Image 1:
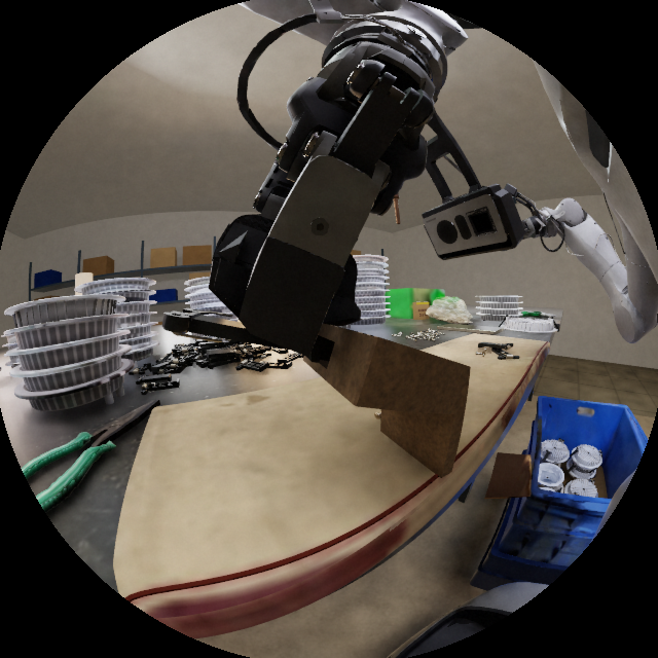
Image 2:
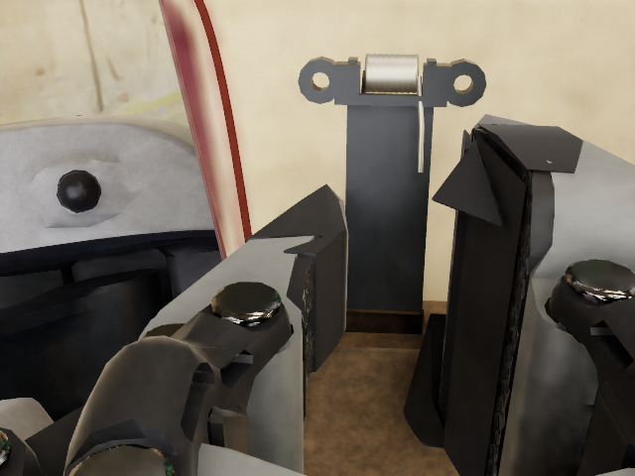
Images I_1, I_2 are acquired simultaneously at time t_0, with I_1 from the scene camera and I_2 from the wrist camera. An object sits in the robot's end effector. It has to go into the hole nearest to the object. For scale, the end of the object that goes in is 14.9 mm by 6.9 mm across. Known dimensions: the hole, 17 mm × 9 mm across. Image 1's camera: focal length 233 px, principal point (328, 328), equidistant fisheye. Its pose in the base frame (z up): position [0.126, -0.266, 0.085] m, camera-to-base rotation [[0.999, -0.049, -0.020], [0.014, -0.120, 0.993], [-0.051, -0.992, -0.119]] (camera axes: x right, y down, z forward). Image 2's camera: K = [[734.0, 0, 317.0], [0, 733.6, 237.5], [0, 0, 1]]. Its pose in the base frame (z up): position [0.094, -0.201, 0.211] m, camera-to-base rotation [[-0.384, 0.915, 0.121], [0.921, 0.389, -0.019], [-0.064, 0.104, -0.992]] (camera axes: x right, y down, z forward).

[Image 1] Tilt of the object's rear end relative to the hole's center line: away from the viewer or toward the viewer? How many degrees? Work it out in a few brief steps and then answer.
If it were straight, the object would be seen about 70° from end-on
It's seen about 71° from end-on
Its rear end leans 71 - 70 = 1° away from the viewer, so its leading end points toward the viewer
Answer: 1 degree away
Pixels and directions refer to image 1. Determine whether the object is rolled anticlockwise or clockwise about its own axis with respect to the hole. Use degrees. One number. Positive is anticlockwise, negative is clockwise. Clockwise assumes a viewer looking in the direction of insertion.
-1
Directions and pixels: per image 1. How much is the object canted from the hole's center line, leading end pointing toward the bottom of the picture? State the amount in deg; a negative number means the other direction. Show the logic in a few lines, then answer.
Leading end at (314, 347)
30 mm back along its center line: (227, 332)
If it were straight, that would be at (229, 324)
The difference has a component of 8.6 px toward the bottom of the picture
At about 3.14 px/mm, that's 8.6 / 3.14 = 2.7 mm
Its rear end leans asin(2.7 / 30) = 5° that way, so its leading end points toward the top of the picture
Answer: -5
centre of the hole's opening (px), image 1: (321, 350)
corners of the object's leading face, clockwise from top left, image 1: (310, 335), (323, 342), (319, 363), (307, 352)
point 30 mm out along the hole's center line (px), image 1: (237, 327)
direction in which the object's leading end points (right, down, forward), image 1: [0.91, 0.18, 0.37]
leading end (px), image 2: (382, 309)
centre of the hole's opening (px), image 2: (381, 320)
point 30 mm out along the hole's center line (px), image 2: (384, 179)
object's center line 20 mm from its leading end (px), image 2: (386, 212)
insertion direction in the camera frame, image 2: [0.02, 0.89, 0.45]
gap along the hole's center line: 2.7 mm
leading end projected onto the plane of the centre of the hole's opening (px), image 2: (382, 320)
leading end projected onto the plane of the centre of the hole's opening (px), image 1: (321, 349)
